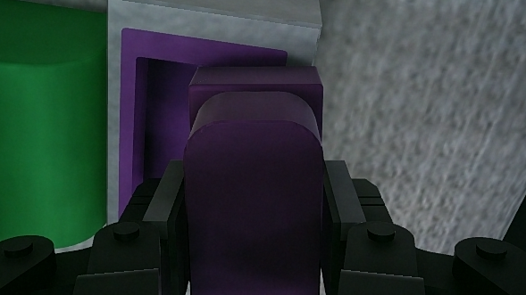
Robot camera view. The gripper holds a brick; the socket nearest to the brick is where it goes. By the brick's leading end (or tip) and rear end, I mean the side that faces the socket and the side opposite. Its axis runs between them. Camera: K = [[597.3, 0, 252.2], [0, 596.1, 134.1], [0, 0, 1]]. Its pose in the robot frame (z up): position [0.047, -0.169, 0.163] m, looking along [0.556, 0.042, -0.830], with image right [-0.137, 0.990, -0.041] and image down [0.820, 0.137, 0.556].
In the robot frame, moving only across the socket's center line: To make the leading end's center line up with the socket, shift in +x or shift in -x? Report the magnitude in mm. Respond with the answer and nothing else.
+x, 5.6 mm
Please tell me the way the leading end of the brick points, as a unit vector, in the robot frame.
[0.24, 0.02, -0.97]
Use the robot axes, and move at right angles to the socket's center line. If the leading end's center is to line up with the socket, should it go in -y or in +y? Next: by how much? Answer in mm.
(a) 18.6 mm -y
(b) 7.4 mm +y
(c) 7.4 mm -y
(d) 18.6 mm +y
a
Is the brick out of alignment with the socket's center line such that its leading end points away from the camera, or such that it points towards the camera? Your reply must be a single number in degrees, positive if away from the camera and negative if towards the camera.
13.9
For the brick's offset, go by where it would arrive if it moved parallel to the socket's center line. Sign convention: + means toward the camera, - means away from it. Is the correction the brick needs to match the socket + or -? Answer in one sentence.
The correction is -.
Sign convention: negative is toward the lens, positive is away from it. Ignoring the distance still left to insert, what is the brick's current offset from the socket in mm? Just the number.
-5.4
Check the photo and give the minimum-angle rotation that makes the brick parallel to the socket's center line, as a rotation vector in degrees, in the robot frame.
[-1, 14, 0]
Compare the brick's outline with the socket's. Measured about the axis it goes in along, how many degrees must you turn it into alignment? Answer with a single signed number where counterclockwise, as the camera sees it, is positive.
-9.0 degrees
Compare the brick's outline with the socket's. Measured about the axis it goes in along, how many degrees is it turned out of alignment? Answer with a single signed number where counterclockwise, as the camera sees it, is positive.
+9.0 degrees
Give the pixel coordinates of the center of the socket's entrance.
(192, 167)
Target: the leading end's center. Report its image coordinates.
(257, 178)
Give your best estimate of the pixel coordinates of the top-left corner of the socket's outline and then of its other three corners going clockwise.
(135, 56), (268, 75), (237, 256), (129, 242)
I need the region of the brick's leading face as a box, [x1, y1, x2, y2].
[196, 65, 317, 277]
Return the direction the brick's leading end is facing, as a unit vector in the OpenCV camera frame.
[0.02, -0.34, 0.94]
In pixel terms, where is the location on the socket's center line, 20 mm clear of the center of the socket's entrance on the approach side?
(182, 213)
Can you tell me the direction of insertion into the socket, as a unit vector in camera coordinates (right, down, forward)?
[0.04, -0.56, 0.83]
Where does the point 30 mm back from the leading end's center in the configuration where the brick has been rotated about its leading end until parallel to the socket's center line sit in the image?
(253, 259)
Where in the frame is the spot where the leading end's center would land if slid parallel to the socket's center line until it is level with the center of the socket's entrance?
(258, 160)
